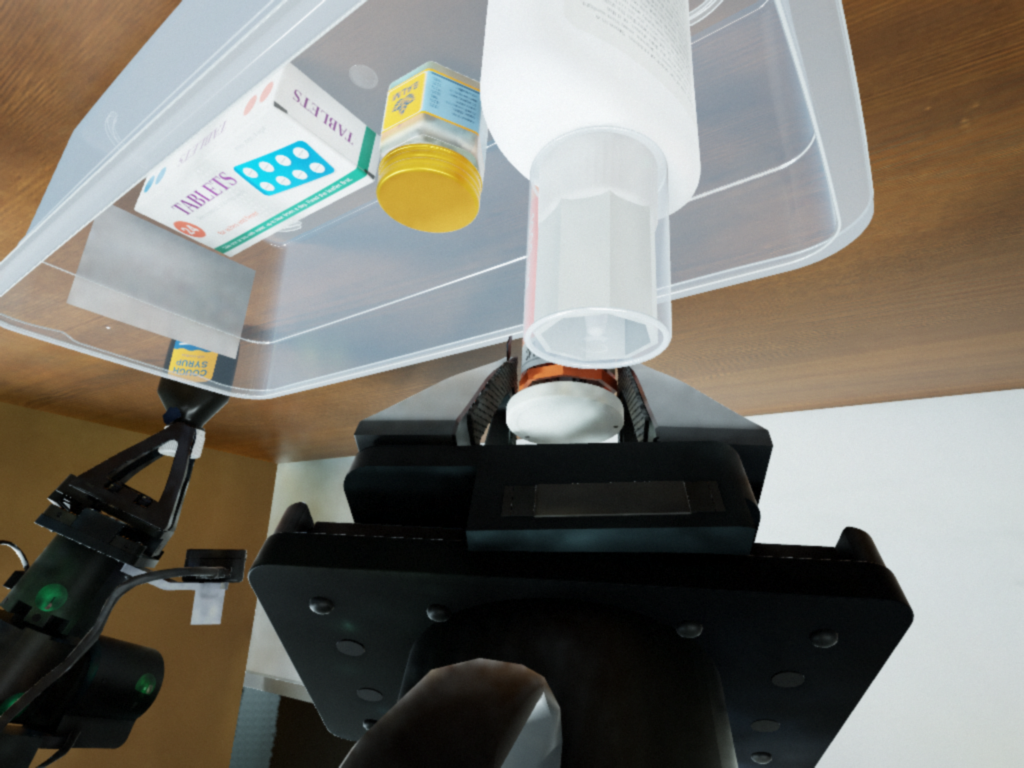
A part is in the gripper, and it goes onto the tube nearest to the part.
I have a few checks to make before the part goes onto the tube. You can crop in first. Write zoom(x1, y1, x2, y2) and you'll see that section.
zoom(440, 310, 640, 510)
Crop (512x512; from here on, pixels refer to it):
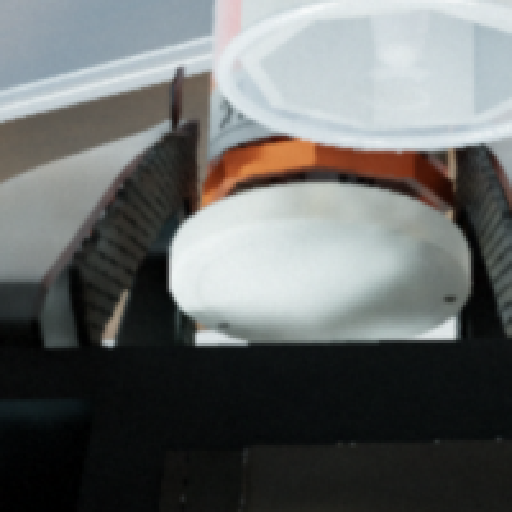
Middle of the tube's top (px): [325, 208]
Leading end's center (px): [318, 254]
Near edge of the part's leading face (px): [320, 179]
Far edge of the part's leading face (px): [317, 316]
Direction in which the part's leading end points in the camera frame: [0.05, -0.87, 0.49]
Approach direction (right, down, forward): [0.06, -0.94, 0.33]
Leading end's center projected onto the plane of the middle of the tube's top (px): [319, 214]
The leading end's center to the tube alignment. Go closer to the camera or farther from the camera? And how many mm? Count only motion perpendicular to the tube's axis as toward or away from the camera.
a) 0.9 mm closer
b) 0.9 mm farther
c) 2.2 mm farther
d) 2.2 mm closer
d
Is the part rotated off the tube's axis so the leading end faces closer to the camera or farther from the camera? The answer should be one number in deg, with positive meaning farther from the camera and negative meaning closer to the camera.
10.4
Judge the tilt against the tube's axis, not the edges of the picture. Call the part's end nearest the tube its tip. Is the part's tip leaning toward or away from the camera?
It's leaning away from the camera.
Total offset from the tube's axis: 2.3 mm
